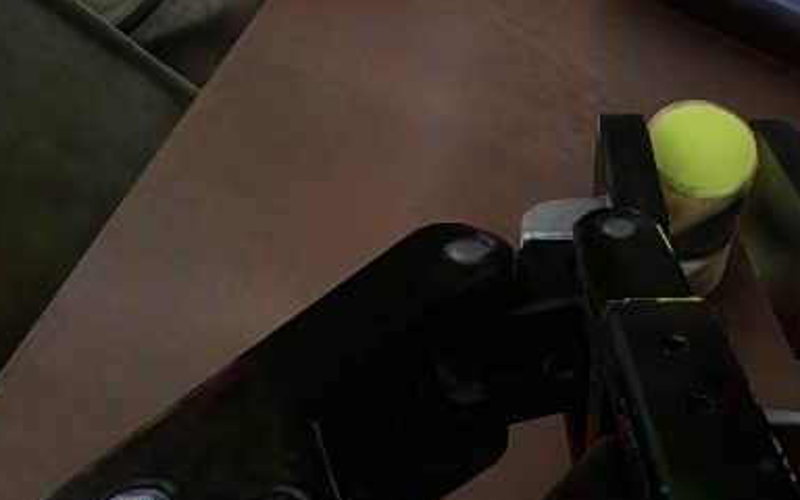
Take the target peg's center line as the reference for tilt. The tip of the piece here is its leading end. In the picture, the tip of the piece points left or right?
left

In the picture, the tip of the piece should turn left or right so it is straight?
right

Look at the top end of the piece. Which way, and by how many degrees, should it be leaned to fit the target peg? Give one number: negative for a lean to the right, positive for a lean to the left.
+4°

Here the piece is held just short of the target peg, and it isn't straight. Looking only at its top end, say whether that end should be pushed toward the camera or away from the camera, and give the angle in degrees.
Toward the camera, 4°
